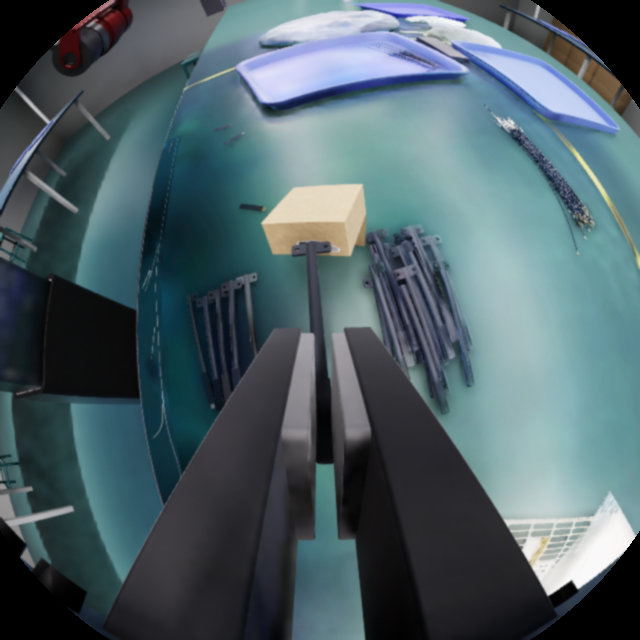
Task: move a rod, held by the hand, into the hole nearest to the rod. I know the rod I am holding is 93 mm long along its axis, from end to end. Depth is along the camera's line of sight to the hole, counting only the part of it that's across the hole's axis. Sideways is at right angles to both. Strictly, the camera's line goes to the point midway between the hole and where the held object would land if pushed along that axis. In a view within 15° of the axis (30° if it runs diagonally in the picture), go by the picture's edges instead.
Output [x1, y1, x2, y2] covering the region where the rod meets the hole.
[180, 200, 350, 370]
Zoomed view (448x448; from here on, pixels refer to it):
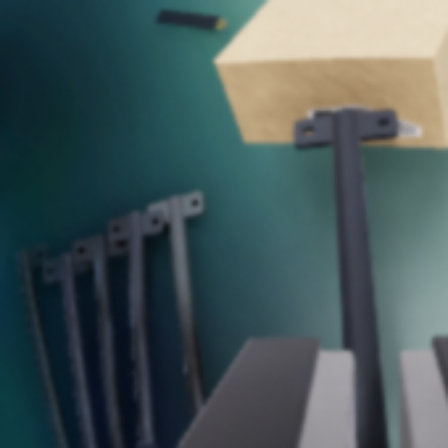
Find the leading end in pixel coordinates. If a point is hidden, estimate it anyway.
[344, 115]
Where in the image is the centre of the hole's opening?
[363, 120]
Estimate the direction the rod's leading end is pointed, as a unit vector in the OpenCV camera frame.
[-0.07, -0.78, 0.62]
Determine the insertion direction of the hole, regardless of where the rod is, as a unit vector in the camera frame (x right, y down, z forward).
[0.30, -0.76, 0.57]
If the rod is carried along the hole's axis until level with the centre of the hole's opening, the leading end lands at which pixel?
[360, 87]
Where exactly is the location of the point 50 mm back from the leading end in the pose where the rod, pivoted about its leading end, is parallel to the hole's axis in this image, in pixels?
[224, 335]
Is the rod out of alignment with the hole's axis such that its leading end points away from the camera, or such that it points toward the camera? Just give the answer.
away
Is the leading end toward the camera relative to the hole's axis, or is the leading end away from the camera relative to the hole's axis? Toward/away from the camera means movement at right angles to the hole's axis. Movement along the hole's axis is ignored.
toward
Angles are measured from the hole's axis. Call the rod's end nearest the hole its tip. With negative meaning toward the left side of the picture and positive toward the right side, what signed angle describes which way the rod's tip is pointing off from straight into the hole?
-19°
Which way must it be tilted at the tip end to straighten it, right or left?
right
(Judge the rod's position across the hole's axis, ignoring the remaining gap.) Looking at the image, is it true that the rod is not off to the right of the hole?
Yes
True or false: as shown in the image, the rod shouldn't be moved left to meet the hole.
True
